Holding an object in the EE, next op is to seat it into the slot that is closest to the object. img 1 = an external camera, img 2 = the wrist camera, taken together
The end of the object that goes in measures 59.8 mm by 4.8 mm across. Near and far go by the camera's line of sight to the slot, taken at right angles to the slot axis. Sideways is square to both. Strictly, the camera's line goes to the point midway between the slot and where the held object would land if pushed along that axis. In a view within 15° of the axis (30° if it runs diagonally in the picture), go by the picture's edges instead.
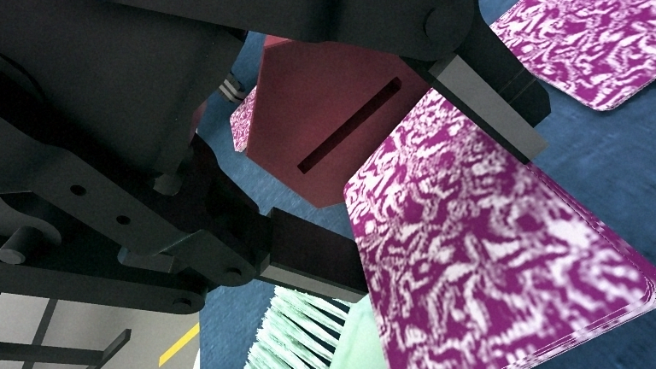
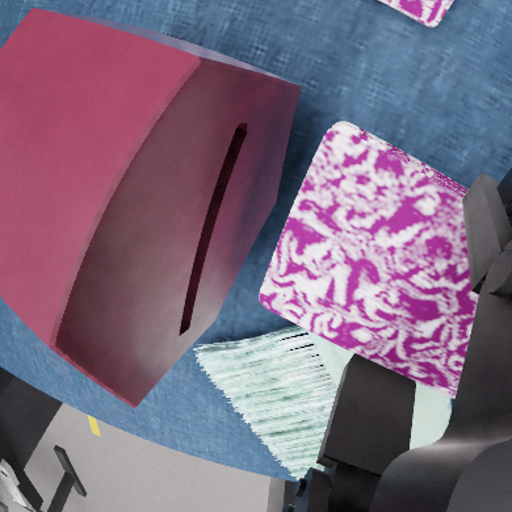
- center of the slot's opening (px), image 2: [204, 242]
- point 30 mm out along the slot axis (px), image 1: [359, 162]
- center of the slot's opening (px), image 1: [346, 128]

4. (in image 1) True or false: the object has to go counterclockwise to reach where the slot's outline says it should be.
False.

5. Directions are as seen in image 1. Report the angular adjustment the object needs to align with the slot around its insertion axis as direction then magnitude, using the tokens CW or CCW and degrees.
CW 12

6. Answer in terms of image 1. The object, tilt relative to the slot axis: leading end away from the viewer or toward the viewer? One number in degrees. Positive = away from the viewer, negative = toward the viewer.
-3

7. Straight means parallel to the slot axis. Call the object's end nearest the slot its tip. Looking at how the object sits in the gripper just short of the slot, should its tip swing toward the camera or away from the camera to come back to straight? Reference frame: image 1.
Its tip should swing 3° away from the camera.
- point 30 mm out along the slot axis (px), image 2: [309, 300]
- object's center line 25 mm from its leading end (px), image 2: [373, 268]

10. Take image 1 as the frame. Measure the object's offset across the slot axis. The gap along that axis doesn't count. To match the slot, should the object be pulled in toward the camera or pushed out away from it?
Pulled in

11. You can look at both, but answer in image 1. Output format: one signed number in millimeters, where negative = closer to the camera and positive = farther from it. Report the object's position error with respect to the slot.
7
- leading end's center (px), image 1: [387, 143]
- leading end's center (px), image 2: [285, 222]
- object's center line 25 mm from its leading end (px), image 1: [406, 178]
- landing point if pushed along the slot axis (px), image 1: [378, 127]
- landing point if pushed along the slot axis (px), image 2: [235, 195]

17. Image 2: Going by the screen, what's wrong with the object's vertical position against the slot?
It's high

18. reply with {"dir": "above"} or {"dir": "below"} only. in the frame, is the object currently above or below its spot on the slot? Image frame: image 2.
{"dir": "above"}

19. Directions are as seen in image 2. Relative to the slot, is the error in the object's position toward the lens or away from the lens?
Away from the lens

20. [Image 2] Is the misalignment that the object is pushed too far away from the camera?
Yes
